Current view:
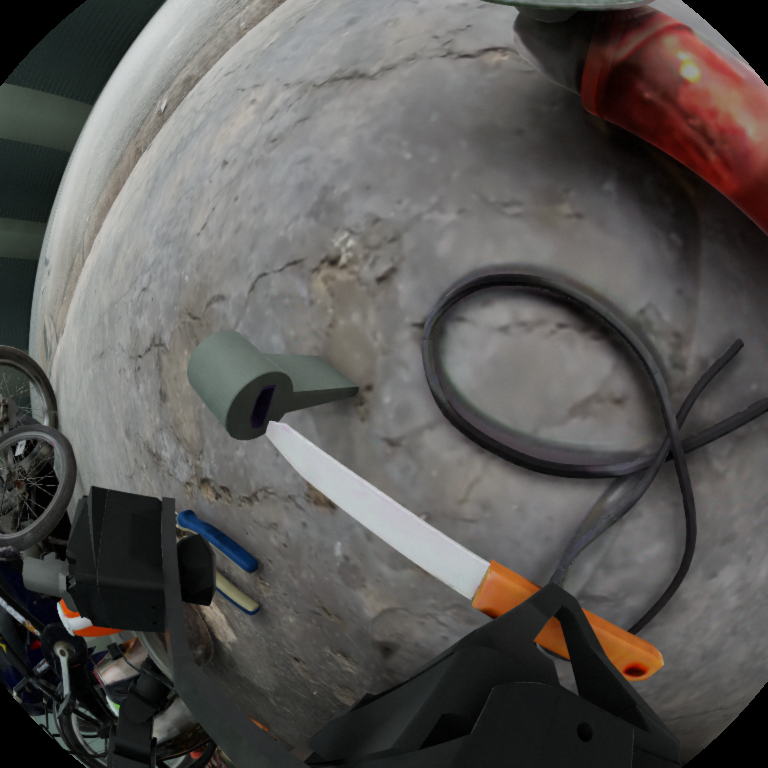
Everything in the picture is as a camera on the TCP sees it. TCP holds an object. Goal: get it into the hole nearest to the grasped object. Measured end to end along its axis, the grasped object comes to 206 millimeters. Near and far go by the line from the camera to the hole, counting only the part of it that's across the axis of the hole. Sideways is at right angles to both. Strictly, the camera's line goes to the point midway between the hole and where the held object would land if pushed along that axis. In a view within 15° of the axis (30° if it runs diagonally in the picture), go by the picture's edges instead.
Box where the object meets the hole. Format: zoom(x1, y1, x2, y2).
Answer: zoom(220, 330, 370, 480)
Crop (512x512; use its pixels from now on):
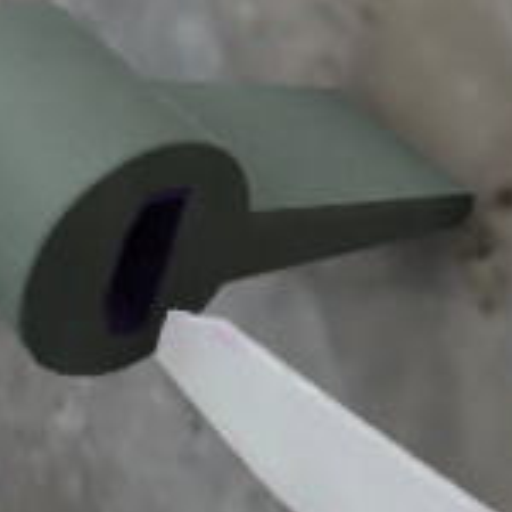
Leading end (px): (162, 331)
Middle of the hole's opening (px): (141, 265)
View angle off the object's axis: 62°
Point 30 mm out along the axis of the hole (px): (298, 418)
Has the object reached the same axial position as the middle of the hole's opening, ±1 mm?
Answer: No
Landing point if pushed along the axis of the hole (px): (122, 289)
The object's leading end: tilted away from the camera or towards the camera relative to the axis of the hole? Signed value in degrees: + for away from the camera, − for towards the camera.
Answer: -5
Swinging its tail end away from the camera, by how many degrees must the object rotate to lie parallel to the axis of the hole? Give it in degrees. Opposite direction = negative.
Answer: -5
